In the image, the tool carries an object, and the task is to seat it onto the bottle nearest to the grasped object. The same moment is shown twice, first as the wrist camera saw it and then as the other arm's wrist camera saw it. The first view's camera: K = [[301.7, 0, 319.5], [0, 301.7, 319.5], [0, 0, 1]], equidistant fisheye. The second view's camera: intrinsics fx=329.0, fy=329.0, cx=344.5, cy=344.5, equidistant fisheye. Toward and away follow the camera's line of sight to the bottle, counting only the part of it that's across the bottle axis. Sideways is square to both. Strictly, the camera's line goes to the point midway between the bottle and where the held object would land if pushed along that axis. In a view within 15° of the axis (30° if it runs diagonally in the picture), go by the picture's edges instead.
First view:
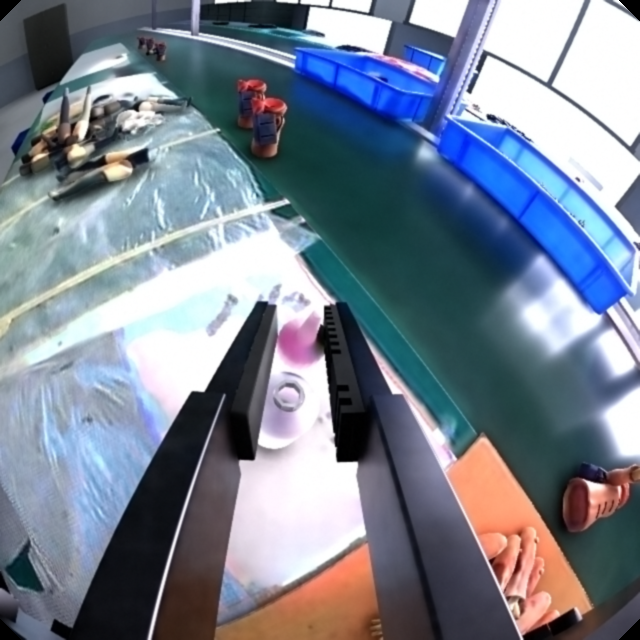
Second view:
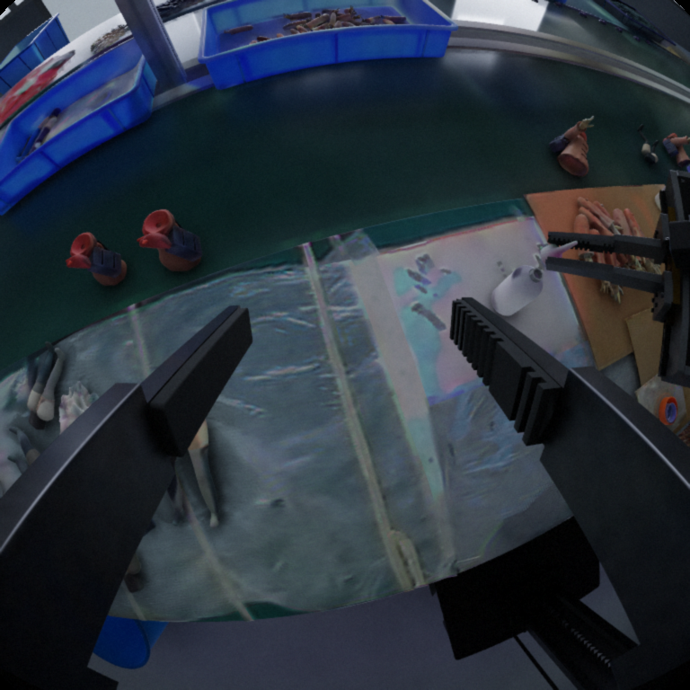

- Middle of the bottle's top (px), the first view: (289, 393)
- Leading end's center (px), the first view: (299, 347)
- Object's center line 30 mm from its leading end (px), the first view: (313, 319)
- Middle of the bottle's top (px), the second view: (538, 273)
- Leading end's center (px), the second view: (546, 257)
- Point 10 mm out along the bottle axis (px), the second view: (543, 269)
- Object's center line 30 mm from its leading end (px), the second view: (572, 244)
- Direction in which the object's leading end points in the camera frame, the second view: [-0.20, 0.12, 0.97]
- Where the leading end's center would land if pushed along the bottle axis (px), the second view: (530, 269)
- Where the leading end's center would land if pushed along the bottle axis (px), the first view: (292, 375)
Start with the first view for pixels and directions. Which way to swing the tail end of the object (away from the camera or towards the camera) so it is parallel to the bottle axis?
Away
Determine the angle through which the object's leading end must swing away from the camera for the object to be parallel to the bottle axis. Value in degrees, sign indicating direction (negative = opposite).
-12
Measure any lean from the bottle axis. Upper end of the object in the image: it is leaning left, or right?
right
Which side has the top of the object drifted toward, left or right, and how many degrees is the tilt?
Right, 3°
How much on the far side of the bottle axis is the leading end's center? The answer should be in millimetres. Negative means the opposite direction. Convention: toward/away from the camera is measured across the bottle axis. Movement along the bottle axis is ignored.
8.1
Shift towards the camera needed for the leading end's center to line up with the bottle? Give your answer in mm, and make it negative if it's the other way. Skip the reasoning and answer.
8.1
